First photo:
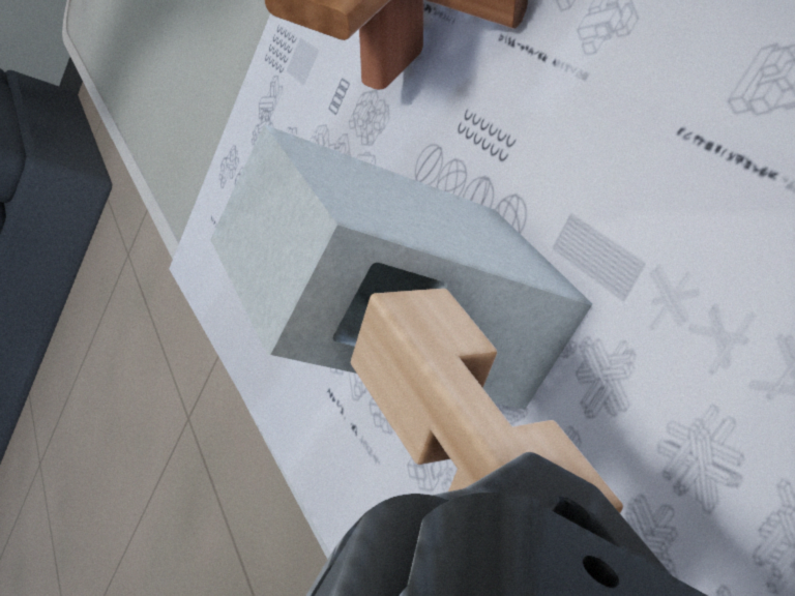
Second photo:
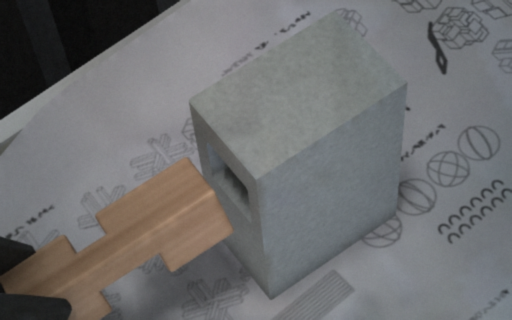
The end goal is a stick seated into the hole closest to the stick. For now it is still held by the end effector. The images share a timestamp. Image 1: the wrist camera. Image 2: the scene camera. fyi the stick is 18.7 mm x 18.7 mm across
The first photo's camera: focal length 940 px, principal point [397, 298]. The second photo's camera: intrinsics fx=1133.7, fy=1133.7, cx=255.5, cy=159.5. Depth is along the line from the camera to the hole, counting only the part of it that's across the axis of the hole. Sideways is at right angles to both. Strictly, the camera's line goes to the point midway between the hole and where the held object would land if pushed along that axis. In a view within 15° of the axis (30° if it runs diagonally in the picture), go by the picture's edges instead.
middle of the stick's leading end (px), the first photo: [397, 324]
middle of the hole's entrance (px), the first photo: [390, 311]
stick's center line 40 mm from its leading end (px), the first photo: [495, 459]
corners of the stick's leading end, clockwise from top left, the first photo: [369, 291], [447, 285], [422, 354], [347, 363]
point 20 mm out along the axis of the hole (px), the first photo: [428, 365]
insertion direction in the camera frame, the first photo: [-0.39, -0.52, 0.76]
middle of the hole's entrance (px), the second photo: [229, 183]
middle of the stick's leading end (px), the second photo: [211, 193]
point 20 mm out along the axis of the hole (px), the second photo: [171, 220]
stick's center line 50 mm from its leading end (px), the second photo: [59, 290]
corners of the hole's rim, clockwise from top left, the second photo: [205, 140], [247, 189], [252, 225], [212, 177]
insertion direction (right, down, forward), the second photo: [0.81, -0.52, 0.27]
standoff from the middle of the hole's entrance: 6.5 mm
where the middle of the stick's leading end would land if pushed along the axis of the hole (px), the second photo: [229, 181]
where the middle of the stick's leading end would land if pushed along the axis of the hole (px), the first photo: [385, 308]
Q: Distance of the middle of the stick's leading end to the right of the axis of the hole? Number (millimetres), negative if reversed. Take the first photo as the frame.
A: -0.4
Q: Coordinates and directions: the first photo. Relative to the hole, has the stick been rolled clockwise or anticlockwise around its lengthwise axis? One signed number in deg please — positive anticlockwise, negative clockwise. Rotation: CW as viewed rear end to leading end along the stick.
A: +16
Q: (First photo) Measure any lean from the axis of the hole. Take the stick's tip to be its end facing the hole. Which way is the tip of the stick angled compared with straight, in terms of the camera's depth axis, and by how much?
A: Toward the camera, 7°
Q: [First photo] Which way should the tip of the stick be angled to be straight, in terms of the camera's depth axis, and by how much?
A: Away from the camera, 7°
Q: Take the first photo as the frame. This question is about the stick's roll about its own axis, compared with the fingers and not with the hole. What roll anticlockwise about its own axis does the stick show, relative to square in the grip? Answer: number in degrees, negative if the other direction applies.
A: +15
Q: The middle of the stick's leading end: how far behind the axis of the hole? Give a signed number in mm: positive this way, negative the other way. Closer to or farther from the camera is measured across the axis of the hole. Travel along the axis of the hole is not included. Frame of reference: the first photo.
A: -1.7
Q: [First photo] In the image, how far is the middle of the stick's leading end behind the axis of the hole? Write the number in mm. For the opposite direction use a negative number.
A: -1.7
